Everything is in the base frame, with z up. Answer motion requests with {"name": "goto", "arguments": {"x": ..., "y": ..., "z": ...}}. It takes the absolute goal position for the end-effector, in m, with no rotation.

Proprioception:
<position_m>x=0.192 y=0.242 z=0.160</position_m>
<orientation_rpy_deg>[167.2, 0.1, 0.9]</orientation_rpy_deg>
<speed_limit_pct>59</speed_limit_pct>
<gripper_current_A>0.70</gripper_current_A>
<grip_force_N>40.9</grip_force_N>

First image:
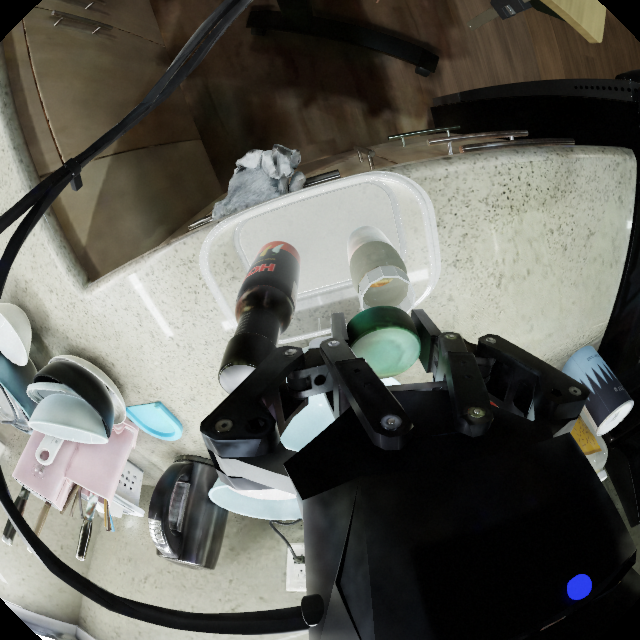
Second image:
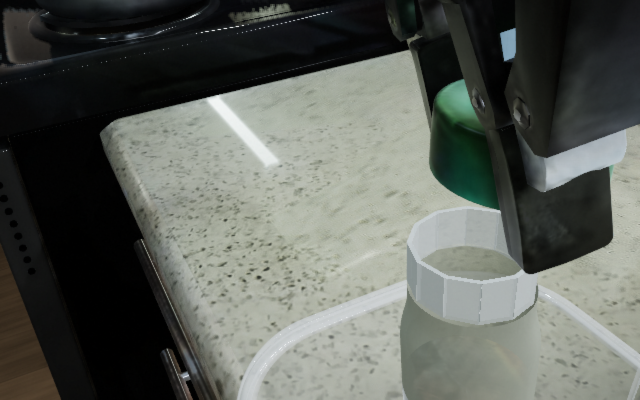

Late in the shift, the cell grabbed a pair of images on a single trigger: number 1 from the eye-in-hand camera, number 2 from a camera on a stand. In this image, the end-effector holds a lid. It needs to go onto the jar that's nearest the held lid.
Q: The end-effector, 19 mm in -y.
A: {"name": "goto", "arguments": {"x": 0.192, "y": 0.223, "z": 0.160}}
